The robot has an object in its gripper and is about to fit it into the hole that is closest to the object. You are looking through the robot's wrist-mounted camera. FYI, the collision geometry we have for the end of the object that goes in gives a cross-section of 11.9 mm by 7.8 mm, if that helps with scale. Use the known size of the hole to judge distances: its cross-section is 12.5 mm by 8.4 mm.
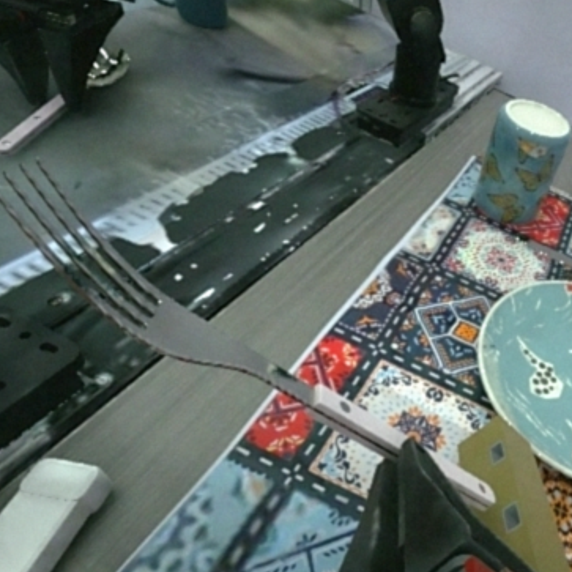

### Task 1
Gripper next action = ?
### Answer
Tilt the object's rear end 5° up in the image and 8° away from the camera, pivoting on its leading end. Twist it 3° clockwise, as seen from its rear end. Shift the object 6 mm towards the camera. Then guide it straight in.
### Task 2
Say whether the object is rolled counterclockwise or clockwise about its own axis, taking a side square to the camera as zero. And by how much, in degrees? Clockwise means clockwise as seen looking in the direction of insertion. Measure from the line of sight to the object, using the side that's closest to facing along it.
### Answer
34° clockwise
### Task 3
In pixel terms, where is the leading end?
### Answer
[489, 500]
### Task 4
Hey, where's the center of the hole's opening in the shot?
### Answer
[511, 516]
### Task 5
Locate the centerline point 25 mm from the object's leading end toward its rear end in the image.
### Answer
[459, 483]
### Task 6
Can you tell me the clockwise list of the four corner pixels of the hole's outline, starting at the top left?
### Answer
[503, 511], [515, 502], [520, 523], [507, 531]
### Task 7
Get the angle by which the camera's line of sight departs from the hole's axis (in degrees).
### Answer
45
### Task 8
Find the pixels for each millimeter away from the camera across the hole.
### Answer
1.4
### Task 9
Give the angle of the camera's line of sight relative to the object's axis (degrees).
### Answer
41
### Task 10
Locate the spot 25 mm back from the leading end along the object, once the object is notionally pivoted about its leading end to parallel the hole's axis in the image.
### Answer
[458, 476]
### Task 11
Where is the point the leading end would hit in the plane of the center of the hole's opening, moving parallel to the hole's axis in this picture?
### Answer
[505, 512]
